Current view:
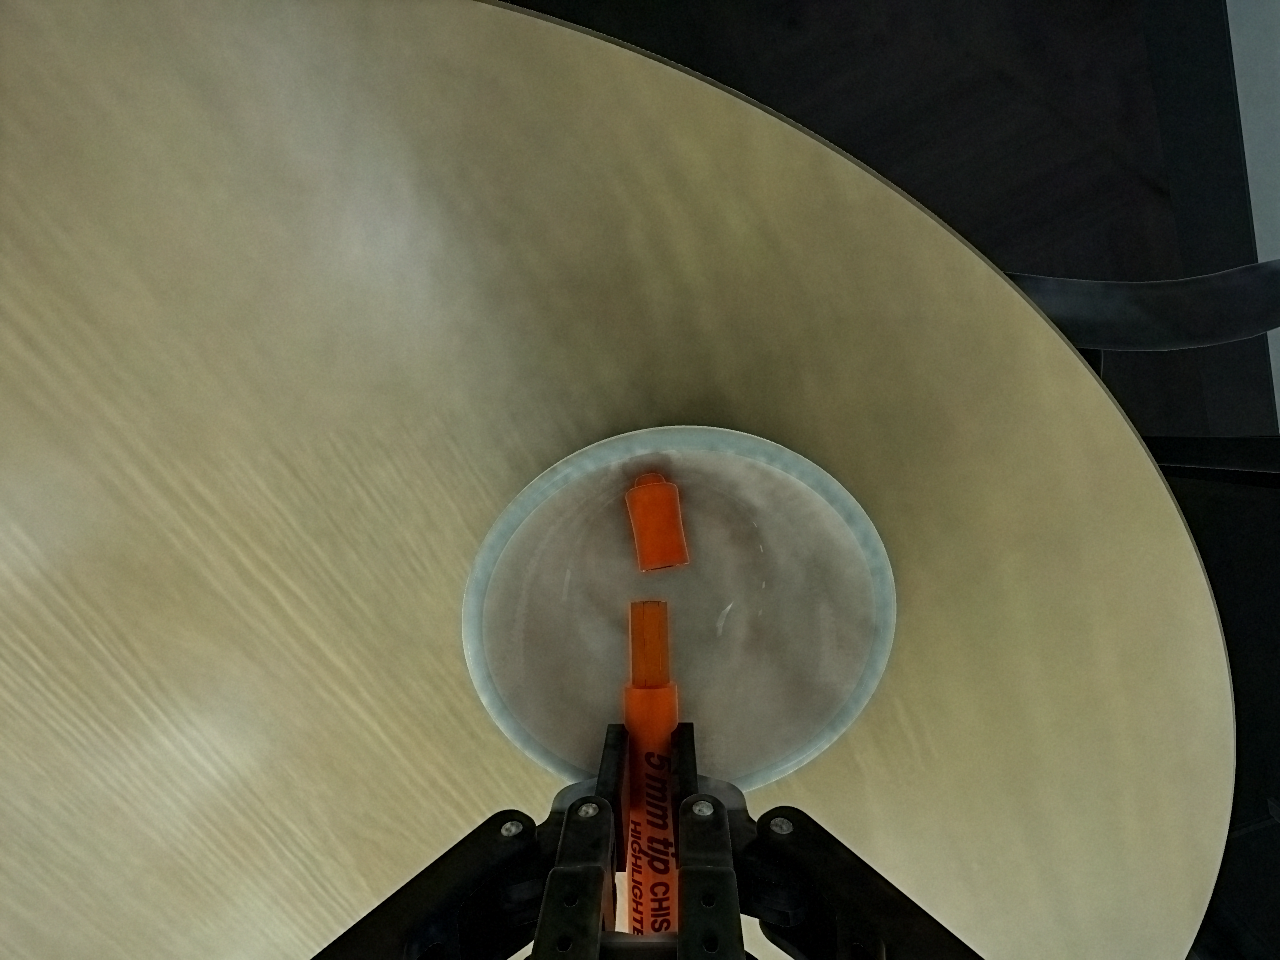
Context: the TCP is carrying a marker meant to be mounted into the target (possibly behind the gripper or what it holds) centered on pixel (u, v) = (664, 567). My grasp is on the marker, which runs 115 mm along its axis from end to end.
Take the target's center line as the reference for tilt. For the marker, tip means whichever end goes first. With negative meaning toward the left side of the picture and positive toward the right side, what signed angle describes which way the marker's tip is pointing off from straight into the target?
+8°
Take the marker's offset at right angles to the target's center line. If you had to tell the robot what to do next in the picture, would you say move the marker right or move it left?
I'd say move it right.
